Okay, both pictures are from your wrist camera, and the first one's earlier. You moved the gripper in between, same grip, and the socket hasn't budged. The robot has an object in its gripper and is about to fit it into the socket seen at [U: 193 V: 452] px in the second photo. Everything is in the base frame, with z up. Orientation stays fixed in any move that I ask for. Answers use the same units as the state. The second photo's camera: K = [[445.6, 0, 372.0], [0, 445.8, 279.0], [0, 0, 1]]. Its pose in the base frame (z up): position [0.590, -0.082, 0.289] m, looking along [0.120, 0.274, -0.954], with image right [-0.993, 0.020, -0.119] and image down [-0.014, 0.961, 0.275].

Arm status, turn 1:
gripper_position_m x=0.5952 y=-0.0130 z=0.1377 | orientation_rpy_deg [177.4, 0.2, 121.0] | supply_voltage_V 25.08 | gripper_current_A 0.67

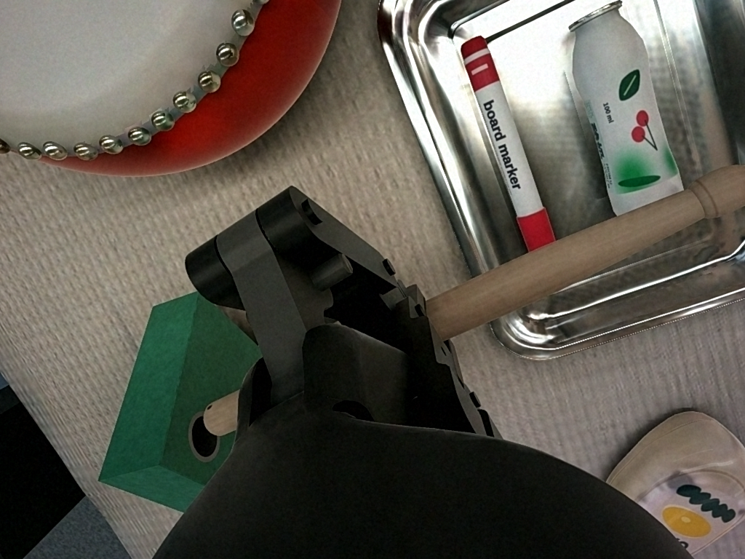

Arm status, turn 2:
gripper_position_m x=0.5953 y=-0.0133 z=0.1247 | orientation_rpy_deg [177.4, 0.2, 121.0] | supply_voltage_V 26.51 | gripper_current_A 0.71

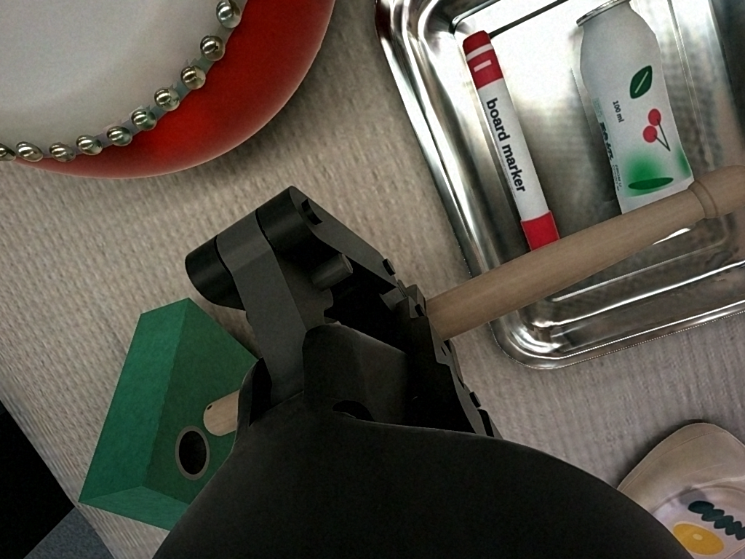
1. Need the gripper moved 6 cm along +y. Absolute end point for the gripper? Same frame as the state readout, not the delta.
x=0.5953 y=0.0467 z=0.1247
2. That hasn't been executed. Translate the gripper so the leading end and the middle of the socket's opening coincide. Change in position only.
x=0.0148 y=0.0201 z=-0.0002
